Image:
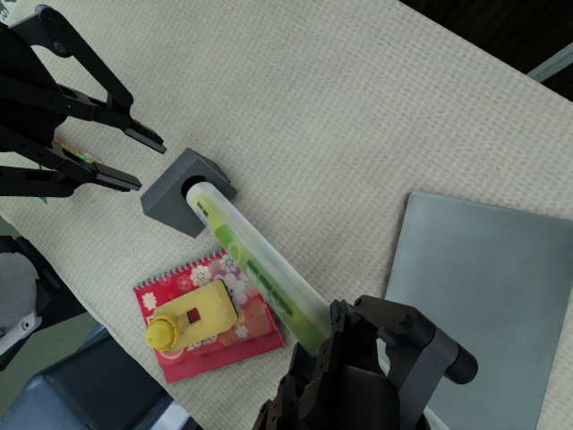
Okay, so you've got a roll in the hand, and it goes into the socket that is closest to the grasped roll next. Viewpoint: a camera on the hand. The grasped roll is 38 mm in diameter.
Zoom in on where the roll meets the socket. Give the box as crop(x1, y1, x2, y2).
crop(150, 150, 270, 270)
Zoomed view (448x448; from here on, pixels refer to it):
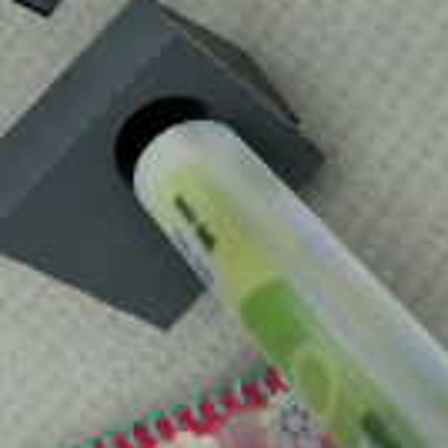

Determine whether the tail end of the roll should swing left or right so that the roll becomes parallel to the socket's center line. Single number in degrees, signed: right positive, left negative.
-8

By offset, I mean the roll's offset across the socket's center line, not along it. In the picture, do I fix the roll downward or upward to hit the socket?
Fix it upward in the picture.

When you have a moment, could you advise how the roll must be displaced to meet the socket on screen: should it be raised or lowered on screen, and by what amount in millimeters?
Raised, 4.6 mm

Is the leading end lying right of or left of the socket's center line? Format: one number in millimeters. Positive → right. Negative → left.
+1.4

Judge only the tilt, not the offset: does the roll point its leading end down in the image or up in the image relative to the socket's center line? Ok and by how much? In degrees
up, 11°

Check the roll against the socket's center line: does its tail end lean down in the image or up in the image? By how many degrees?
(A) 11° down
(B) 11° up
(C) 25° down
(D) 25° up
A
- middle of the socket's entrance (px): (176, 150)
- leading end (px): (188, 166)
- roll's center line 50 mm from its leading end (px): (265, 254)
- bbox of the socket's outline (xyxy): [114, 96, 234, 201]
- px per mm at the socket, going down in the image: 2.7
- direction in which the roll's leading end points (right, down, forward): [-0.67, -0.59, 0.46]
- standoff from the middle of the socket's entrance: 4.3 mm
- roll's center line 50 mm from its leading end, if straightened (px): (238, 238)
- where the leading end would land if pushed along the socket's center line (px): (184, 161)
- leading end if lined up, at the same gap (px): (180, 156)
